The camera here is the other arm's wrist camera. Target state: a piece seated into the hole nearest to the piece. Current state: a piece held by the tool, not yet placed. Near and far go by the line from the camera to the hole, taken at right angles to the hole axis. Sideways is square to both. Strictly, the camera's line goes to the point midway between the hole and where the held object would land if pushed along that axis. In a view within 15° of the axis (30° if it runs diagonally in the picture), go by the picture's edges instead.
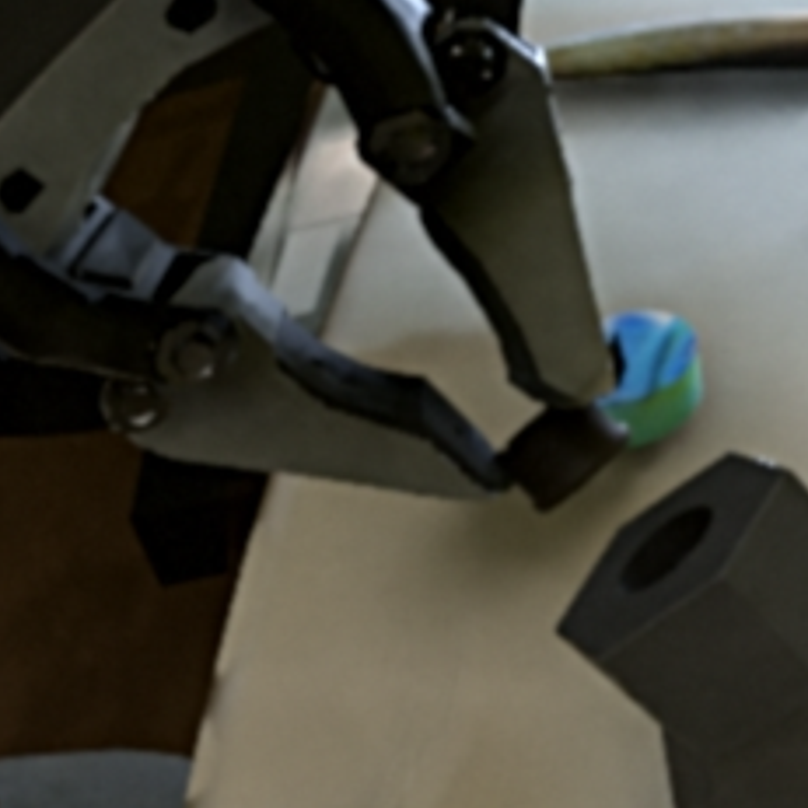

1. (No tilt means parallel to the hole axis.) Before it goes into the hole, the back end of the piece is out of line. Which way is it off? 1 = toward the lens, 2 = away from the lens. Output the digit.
2

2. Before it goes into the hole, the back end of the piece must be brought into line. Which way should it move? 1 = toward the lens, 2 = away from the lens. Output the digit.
1

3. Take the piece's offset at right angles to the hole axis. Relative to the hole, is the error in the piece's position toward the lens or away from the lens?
Toward the lens

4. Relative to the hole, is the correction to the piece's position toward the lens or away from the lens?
Away from the lens

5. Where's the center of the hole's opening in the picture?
(664, 548)

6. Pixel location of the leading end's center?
(587, 475)

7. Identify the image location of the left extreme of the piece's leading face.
(540, 516)

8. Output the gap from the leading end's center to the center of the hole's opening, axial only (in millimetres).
17.9

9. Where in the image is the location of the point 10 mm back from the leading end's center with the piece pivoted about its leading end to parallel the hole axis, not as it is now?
(538, 428)

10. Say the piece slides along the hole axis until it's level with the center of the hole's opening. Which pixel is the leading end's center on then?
(670, 555)
